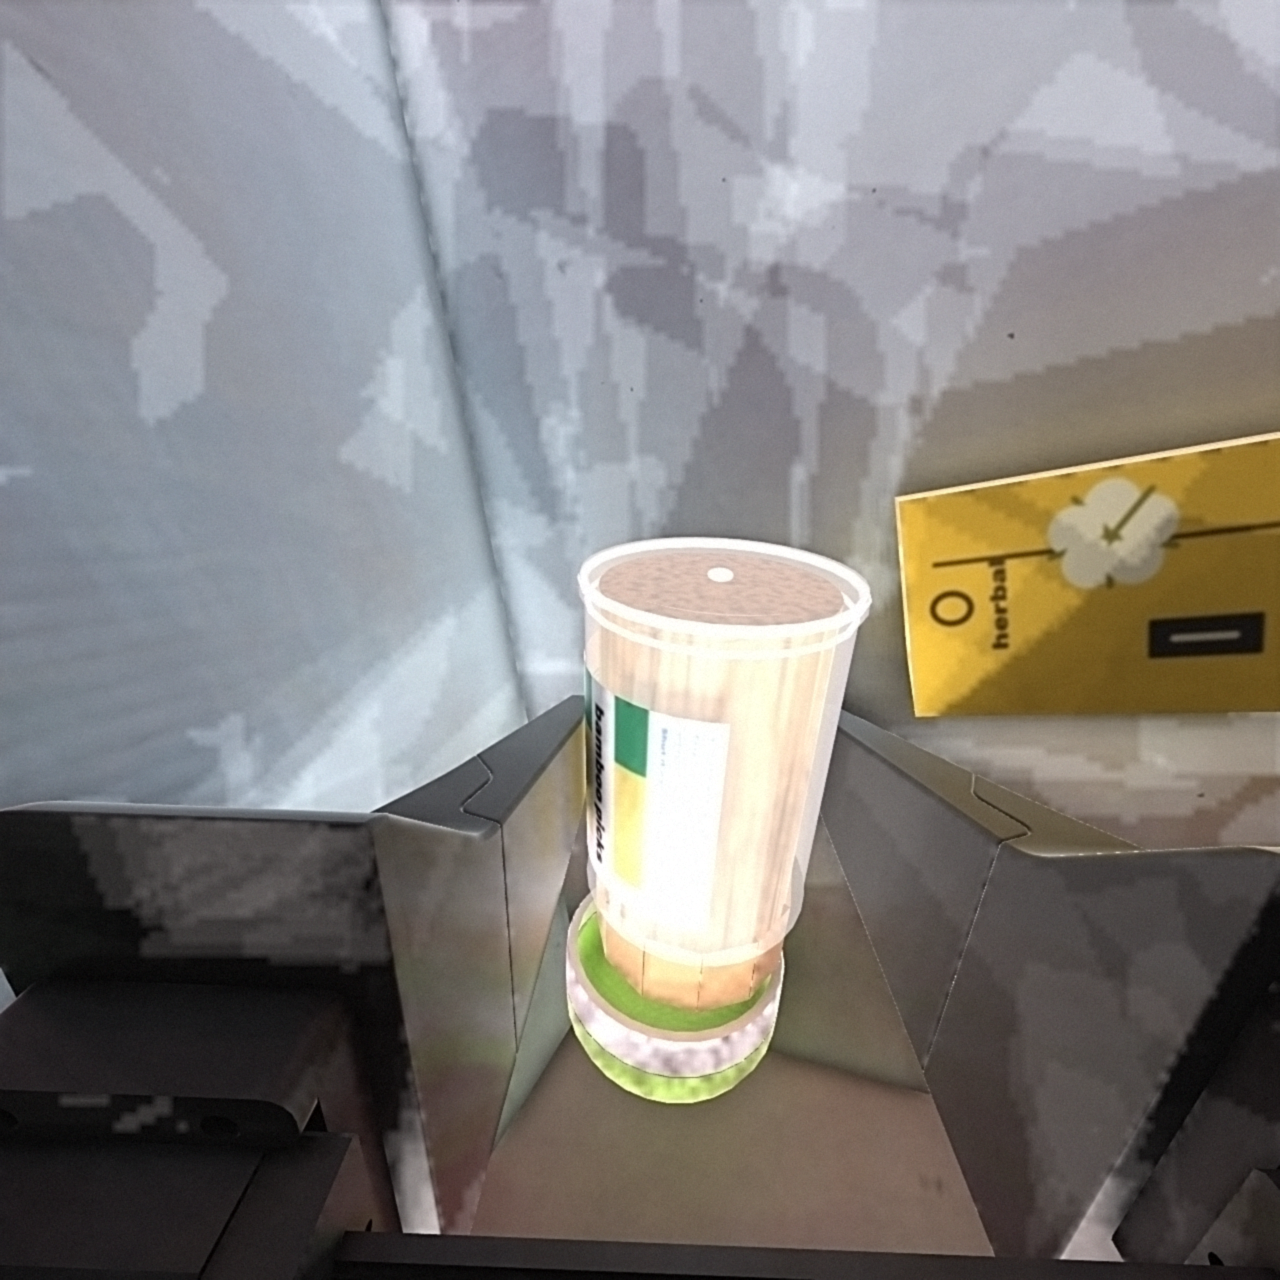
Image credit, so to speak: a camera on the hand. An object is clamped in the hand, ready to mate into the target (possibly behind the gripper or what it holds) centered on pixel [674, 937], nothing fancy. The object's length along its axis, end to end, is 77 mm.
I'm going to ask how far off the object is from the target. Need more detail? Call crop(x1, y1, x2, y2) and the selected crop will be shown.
crop(410, 460, 1080, 1130)
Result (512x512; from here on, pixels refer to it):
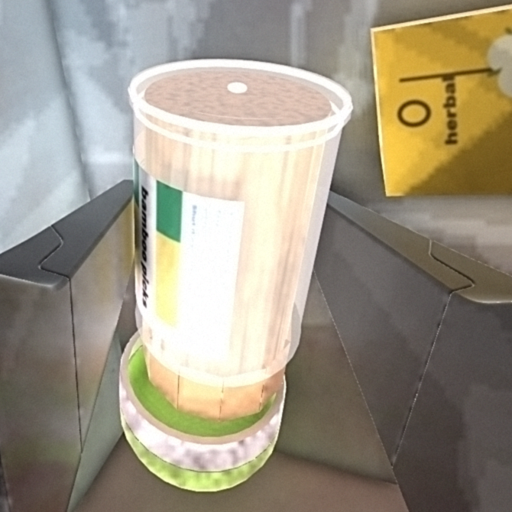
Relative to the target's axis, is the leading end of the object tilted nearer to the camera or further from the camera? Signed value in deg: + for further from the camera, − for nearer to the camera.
+8
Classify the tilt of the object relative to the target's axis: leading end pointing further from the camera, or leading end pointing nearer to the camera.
Further
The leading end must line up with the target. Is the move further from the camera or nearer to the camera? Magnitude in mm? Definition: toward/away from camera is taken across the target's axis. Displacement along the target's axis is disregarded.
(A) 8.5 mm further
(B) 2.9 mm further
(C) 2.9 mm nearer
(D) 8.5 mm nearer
C
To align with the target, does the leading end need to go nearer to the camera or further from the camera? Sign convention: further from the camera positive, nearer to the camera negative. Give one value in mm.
-2.9
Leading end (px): (213, 349)
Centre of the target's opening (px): (202, 364)
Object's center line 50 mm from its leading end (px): (227, 197)
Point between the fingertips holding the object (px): (213, 202)
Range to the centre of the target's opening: 13.0 cm
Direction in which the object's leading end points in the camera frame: [-0.03, 0.91, 0.41]
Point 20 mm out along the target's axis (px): (207, 303)
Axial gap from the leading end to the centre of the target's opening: 3.0 mm
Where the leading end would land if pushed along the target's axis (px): (212, 357)
